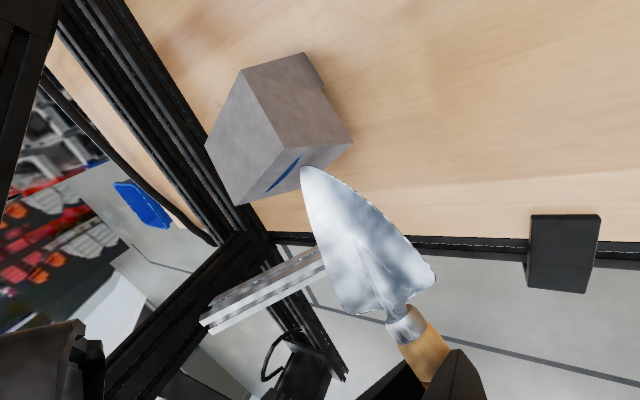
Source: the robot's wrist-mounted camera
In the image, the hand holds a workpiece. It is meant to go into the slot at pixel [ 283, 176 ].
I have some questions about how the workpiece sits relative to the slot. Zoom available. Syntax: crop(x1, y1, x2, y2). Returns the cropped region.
crop(160, 40, 520, 400)
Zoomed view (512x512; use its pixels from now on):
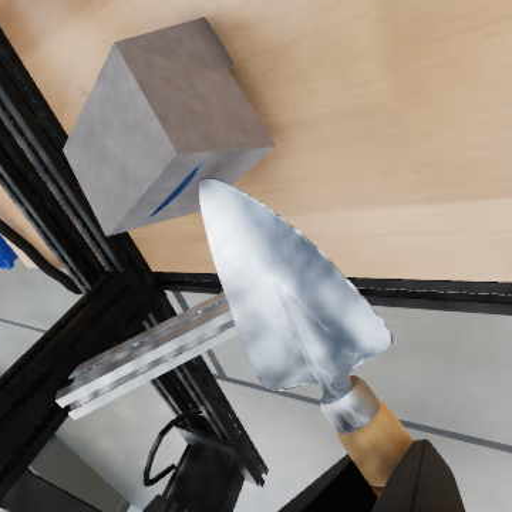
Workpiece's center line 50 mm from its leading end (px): [288, 301]
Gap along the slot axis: 0.2 mm
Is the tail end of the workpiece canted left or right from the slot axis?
Right
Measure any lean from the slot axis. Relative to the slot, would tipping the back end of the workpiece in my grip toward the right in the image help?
No
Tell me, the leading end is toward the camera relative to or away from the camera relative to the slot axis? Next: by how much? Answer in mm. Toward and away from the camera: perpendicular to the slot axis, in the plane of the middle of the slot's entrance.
Toward, 0.7 mm
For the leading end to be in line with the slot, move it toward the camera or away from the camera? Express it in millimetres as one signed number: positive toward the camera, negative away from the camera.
-0.7
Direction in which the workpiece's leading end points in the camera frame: [-0.56, -0.80, 0.23]
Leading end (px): [201, 179]
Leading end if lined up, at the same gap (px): [175, 194]
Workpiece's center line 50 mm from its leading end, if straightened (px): [275, 309]
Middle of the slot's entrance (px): [175, 193]
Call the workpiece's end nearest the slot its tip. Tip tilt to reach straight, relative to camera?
4.2° toward the camera.
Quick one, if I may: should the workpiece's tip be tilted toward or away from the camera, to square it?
Toward
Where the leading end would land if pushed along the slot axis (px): [200, 178]
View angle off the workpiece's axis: 67.7 degrees
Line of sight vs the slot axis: 71.6 degrees
